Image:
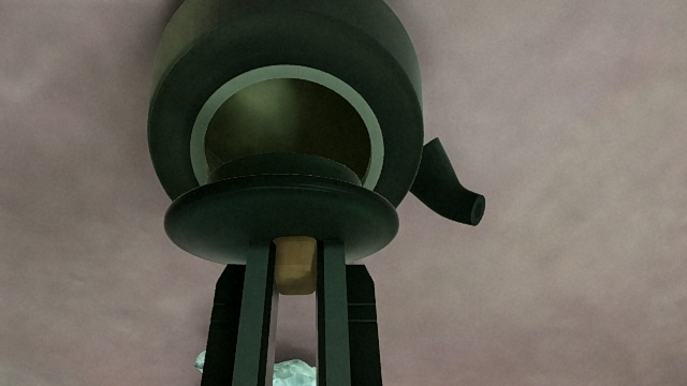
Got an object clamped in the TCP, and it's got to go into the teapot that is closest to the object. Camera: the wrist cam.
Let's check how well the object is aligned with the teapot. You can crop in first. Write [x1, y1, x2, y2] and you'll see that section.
[90, 0, 470, 380]
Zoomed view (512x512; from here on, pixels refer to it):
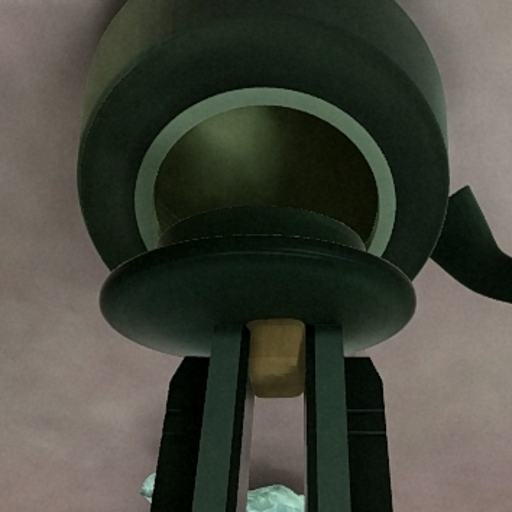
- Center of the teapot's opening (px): (267, 213)
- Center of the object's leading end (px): (262, 256)
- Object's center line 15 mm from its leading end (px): (261, 326)
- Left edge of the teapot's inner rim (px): (150, 209)
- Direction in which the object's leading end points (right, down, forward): [-0.04, -0.90, 0.43]
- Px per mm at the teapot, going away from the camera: 3.9
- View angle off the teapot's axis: 29°
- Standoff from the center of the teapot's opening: 19.0 mm
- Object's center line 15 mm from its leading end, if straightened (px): (260, 300)
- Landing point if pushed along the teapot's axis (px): (263, 211)
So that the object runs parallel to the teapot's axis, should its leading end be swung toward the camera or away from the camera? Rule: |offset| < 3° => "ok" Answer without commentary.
Away
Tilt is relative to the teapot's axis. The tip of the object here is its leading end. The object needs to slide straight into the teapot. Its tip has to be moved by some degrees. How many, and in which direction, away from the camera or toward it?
32 degrees, away from the camera.
